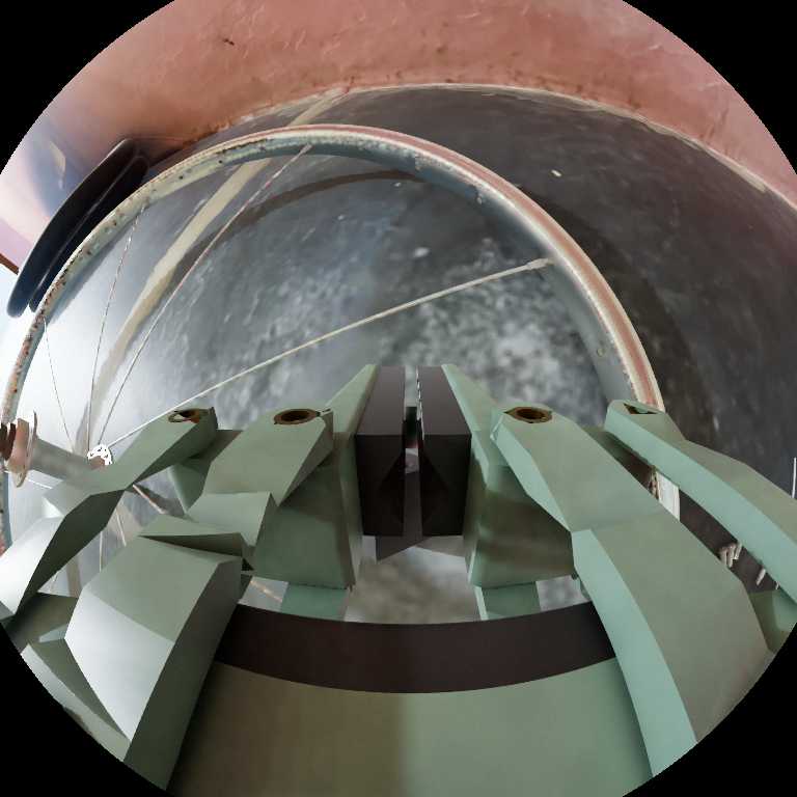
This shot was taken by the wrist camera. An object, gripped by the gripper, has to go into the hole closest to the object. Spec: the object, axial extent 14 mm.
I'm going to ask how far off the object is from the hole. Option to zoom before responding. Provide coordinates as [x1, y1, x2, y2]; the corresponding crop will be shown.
[340, 400, 450, 510]
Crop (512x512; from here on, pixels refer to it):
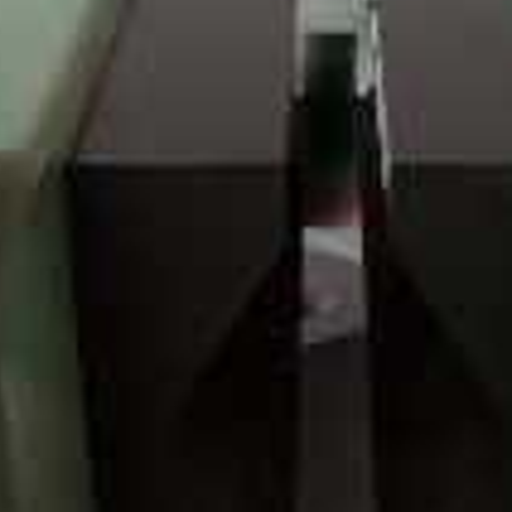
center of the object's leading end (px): [329, 227]
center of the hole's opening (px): [288, 303]
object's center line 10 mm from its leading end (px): [330, 82]
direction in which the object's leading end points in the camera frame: [0.00, 1.00, -0.02]

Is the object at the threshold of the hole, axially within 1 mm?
no
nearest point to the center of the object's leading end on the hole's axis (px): [287, 204]
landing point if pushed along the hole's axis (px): [330, 332]

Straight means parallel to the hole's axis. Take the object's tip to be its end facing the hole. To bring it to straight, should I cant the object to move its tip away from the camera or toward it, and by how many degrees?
Tip away from the camera, 7°

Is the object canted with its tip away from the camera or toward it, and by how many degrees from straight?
Tip toward the camera, 7°

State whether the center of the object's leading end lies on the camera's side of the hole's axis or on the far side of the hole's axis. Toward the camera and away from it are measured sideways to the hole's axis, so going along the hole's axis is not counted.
camera's side

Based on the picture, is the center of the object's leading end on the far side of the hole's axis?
no

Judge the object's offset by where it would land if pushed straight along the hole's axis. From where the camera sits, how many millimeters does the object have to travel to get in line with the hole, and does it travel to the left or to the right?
3.0 mm, to the left

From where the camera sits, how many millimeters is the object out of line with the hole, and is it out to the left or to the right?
3.0 mm, to the right

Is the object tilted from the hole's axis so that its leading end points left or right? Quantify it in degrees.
left, 1°

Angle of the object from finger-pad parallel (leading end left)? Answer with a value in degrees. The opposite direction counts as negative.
1
